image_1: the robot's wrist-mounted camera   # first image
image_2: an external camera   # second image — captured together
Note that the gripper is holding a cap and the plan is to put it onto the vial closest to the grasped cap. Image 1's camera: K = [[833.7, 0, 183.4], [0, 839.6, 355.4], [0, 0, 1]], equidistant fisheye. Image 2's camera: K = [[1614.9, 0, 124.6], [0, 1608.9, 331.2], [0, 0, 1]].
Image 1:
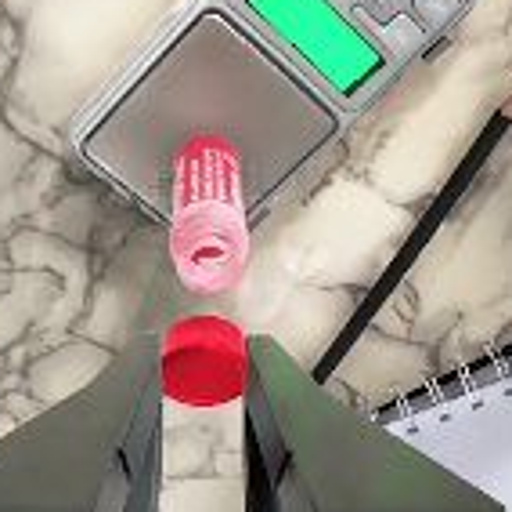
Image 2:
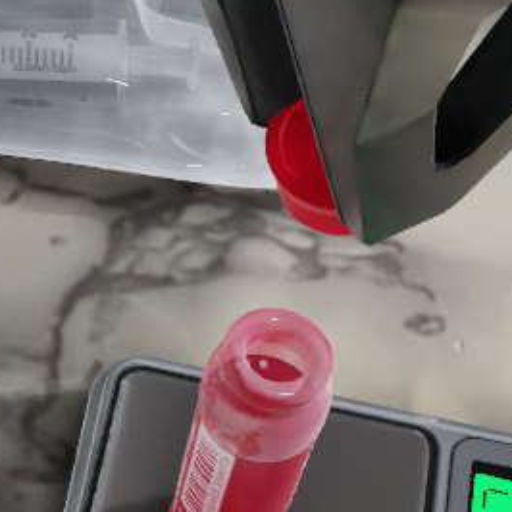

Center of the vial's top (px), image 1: (209, 265)
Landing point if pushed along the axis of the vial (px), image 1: (202, 252)
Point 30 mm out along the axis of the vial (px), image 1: (211, 340)
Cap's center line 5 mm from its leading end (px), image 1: (203, 362)
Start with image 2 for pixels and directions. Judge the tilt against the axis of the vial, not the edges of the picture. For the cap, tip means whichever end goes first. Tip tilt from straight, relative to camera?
10° away from the camera.
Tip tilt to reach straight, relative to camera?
10° toward the camera.
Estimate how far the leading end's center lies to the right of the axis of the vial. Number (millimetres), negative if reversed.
+1.0
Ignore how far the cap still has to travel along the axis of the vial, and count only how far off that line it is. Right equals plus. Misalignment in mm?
1.0 mm
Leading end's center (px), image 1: (203, 342)
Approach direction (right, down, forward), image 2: [-0.09, 0.53, 0.84]
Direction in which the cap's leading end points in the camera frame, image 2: [0.12, 0.43, 0.90]
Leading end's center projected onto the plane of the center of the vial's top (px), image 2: (292, 333)
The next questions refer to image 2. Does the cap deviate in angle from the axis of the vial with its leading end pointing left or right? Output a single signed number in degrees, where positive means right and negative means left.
+9
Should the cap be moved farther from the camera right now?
No
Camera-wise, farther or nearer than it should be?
Farther
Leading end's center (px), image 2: (343, 179)
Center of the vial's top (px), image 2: (278, 351)
